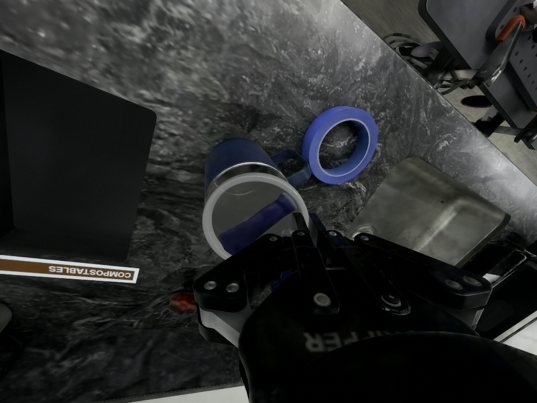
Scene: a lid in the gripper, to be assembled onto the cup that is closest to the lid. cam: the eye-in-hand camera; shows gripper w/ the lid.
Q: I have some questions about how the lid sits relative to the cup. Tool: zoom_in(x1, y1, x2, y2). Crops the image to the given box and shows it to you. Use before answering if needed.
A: zoom_in(170, 130, 320, 280)
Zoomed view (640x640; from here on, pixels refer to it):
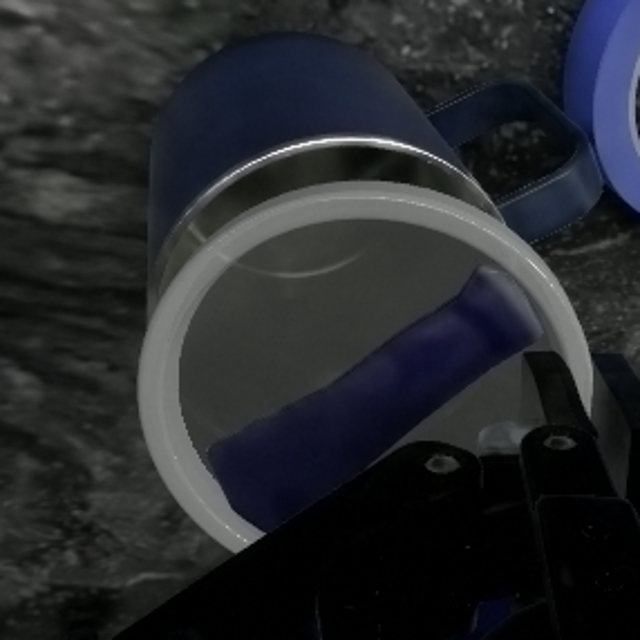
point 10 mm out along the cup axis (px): (351, 340)

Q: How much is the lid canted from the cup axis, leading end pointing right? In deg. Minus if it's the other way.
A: +11
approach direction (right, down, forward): [-0.25, -0.50, 0.83]

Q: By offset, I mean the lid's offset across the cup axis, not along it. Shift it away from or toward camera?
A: Toward

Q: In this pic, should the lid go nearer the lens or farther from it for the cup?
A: Nearer
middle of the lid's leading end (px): (368, 393)
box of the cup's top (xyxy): [146, 137, 520, 463]
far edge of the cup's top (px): (389, 450)

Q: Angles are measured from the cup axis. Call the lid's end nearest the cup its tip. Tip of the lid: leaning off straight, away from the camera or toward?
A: Away

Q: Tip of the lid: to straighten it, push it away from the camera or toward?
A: Toward
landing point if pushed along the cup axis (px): (344, 321)
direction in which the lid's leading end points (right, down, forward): [-0.01, -0.39, 0.92]
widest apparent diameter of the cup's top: 380 px
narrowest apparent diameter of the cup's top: 317 px
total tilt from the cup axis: 16 degrees
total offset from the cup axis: 1.2 mm
